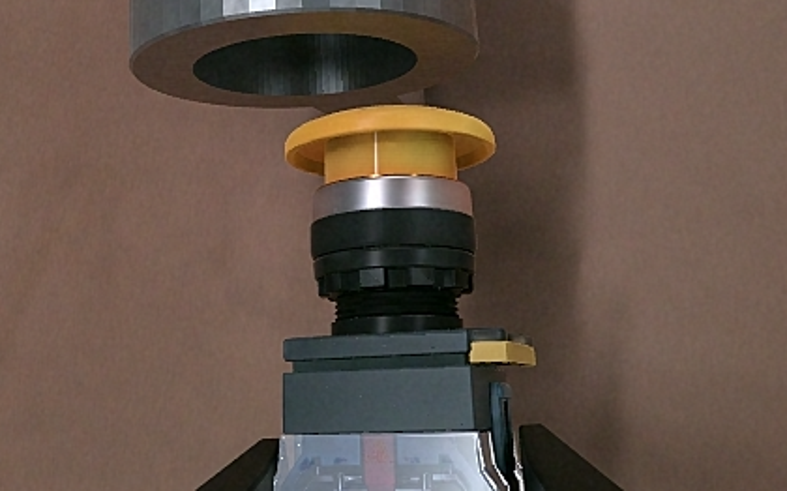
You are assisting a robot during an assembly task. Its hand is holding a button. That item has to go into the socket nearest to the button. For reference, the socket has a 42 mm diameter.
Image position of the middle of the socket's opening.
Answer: [305, 67]
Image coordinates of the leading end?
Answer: [388, 124]
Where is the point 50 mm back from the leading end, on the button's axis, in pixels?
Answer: [401, 408]
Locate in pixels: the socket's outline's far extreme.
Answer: [311, 95]
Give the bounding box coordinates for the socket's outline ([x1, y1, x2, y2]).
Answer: [192, 33, 417, 95]
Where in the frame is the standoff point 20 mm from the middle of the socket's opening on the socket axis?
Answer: [310, 173]
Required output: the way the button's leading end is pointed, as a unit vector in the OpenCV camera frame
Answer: [-0.03, -0.93, 0.36]
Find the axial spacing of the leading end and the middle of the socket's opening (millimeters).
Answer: 10.9 mm
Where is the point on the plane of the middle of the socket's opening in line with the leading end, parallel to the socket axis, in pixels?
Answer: [384, 68]
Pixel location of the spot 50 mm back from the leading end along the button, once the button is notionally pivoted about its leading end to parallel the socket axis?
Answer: [409, 407]
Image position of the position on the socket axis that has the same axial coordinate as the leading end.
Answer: [308, 124]
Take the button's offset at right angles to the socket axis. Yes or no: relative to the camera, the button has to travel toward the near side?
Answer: Yes
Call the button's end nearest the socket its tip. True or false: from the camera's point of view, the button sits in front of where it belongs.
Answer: False
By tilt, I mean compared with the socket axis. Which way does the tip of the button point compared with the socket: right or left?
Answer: Right
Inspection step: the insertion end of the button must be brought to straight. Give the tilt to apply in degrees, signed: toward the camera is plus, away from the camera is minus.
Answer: 4°
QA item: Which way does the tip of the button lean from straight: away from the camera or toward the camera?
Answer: The tip leans 4° away from the camera.
